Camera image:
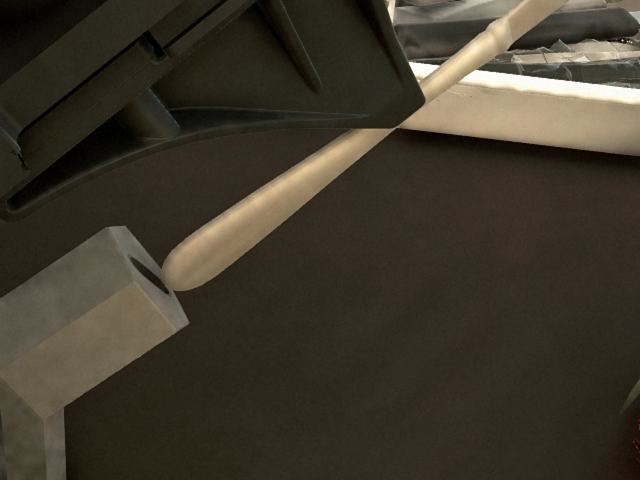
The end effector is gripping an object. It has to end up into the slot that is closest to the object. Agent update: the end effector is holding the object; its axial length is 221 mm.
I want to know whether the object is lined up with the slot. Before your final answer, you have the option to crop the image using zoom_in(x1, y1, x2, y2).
zoom_in(80, 80, 380, 380)
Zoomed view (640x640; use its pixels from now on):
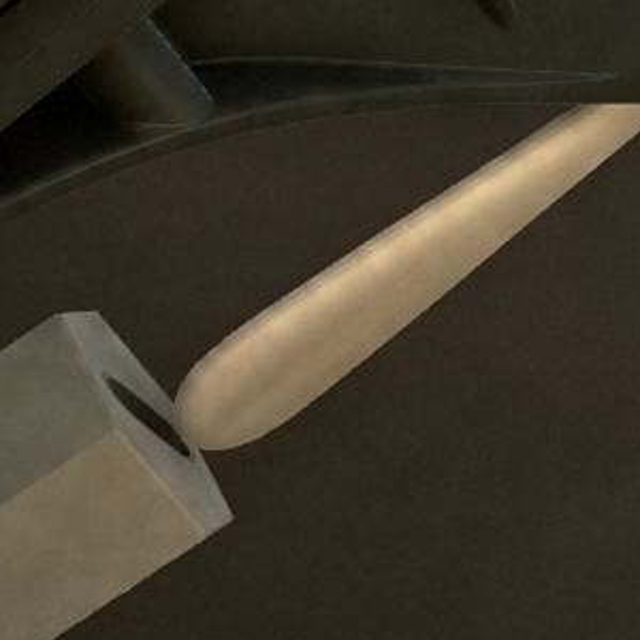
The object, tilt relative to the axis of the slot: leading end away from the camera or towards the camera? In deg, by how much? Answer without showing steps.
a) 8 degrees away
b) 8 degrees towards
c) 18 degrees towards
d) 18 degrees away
b
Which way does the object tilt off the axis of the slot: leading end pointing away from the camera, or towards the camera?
towards
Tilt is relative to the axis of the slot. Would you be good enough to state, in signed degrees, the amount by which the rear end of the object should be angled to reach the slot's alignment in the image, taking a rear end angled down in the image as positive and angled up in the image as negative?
+3°
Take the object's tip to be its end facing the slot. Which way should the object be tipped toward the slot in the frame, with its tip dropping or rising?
rising
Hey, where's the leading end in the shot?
[181, 436]
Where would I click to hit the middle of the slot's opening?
[149, 418]
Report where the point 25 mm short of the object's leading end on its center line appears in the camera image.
[339, 319]
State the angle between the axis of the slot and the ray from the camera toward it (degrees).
78
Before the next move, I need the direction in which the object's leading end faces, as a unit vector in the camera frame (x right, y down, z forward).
[-0.80, 0.59, -0.07]
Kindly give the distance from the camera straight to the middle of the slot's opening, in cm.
31.4 cm
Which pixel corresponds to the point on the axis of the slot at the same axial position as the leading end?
[161, 410]
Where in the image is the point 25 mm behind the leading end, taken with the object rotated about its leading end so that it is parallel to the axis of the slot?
[343, 327]
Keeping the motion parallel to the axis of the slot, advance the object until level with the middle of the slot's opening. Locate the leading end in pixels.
[170, 443]
